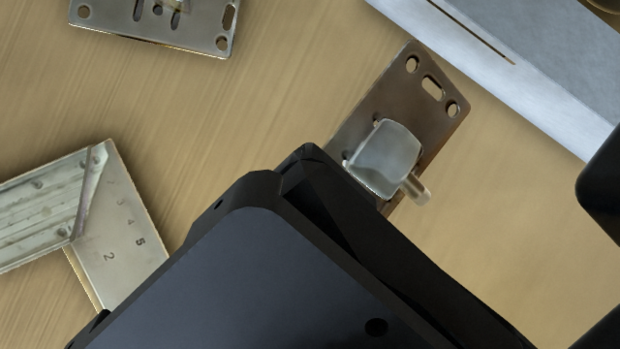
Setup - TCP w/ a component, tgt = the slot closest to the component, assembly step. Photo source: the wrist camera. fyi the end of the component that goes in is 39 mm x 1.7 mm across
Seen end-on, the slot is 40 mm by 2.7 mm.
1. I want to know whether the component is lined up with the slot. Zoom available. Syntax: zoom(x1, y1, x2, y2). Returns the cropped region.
zoom(310, 0, 570, 260)
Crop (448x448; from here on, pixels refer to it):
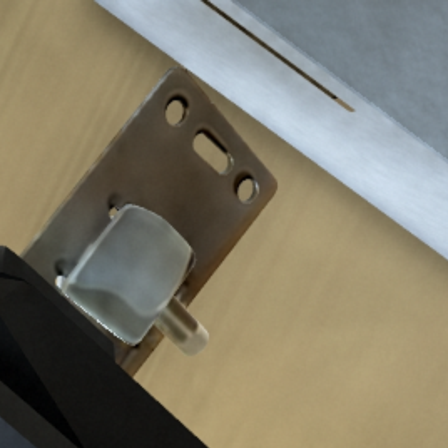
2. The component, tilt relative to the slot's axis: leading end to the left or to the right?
right
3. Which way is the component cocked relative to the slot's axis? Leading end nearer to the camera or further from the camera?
further
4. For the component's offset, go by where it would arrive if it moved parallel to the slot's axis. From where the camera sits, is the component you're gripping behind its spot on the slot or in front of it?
In front
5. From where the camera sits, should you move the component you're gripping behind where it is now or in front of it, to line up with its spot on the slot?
Behind
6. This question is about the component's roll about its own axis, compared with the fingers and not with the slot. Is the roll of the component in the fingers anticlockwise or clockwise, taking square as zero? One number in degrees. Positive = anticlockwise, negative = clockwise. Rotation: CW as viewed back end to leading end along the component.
-12
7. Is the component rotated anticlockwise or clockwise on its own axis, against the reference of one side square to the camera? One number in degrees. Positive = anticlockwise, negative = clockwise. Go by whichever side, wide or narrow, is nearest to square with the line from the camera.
-33
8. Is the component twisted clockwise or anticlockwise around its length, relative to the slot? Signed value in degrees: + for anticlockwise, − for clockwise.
-21
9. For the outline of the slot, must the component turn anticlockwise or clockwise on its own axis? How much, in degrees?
anticlockwise, 21°
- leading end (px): (231, 123)
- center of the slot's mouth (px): (261, 43)
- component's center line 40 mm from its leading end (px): (113, 274)
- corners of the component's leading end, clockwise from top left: (175, 61), (180, 62), (282, 180), (277, 179)
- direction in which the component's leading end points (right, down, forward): [0.62, -0.79, 0.05]
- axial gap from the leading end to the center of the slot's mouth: 17.7 mm
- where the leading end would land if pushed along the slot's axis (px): (281, 52)
